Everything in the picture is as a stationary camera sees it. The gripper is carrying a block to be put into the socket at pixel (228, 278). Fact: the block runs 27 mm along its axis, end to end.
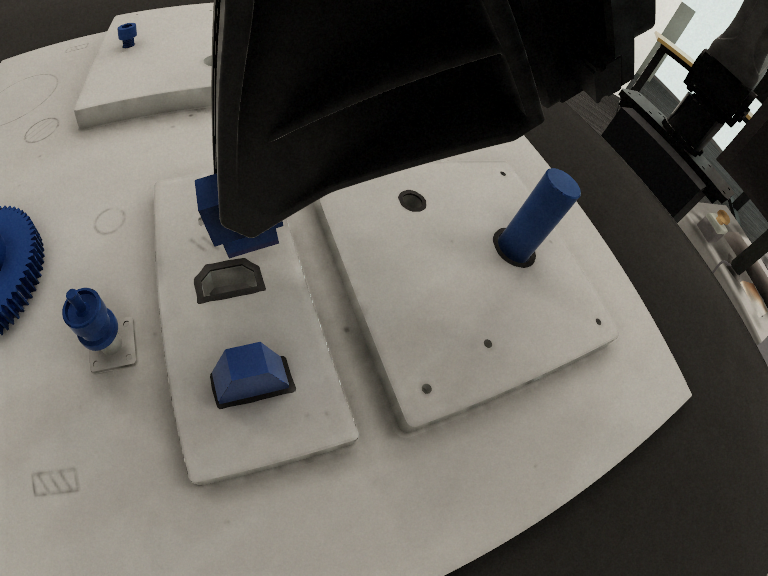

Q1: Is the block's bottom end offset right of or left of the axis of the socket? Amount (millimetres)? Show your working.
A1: Leading end at [251, 241], socket at [228, 278]
Gap along the axis ≈ 12.9 mm
Pushed straight in, it lands at [252, 264]
Its miss has a component of 25.9 px right
Scale that way ≈ 2.9 px/mm
Offset = 25.9 / 2.9 = 8.9 mm
Answer: Right, 8.9 mm
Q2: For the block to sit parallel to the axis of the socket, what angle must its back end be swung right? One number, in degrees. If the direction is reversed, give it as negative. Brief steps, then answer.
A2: Leading end at [251, 241]
10 mm back along its center line: [245, 221]
If it were straight, that would be at [251, 220]
The difference has a component of 5.7 px left
At about 3.33 px/mm, that's 5.7 / 3.33 = 1.7 mm
Its back end leans asin(1.7 / 10) = 10° that way, so its leading end points right
Answer: 10
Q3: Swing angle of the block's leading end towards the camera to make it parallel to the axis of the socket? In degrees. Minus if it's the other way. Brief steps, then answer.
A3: If it were straight, the block would be seen about 38° from end-on
It's seen about 37° from end-on
Its back end leans 38 - 37 = 1° towards the camera, so its leading end points away from the camera
Answer: 1
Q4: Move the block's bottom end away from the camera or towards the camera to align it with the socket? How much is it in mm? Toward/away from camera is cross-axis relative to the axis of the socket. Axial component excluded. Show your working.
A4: Leading end at [251, 241], socket at [228, 278]
Gap along the axis ≈ 12.9 mm
Pushed straight in, it lands at [252, 264]
Its miss has a component of 11.2 px away from the camera
Scale that way ≈ 2.45 px/mm
Offset = 11.2 / 2.45 = 4.6 mm
Answer: Towards, 4.6 mm
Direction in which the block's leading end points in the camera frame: [-0.09, 0.48, 0.87]
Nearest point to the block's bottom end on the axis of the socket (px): [224, 255]
